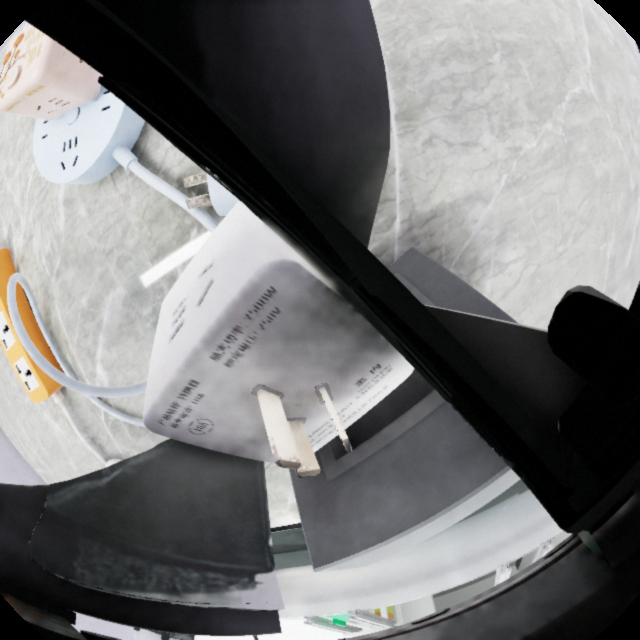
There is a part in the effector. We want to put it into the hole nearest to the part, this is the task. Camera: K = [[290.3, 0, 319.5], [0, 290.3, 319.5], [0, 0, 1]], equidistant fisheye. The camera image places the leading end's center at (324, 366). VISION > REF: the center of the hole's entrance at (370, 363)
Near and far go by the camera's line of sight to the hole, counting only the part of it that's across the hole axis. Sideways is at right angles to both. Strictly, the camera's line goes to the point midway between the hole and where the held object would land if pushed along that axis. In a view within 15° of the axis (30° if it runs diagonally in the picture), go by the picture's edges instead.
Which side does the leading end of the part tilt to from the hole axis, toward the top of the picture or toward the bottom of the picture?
up
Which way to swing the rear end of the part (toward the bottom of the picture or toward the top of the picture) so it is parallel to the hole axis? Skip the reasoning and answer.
up
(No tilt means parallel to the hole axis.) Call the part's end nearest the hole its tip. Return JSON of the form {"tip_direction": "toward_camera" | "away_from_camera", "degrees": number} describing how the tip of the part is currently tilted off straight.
{"tip_direction": "away_from_camera", "degrees": 5}
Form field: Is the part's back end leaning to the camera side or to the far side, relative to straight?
The back end leans 5° to the camera side.
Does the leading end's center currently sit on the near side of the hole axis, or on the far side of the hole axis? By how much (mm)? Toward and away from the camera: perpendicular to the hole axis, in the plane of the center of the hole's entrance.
3.5 mm to the far side
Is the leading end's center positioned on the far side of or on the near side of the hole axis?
far side
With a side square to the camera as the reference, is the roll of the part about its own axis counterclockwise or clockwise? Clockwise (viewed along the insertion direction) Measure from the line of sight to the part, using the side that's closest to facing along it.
clockwise
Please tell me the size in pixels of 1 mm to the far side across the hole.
1.7
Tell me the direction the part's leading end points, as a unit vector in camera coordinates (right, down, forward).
[0.65, 0.44, 0.62]
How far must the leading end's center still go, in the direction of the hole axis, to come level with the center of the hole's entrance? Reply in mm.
16.3 mm
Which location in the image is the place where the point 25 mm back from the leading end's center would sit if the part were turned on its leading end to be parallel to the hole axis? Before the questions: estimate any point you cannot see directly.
(278, 333)
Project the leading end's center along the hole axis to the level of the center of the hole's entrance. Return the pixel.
(348, 382)
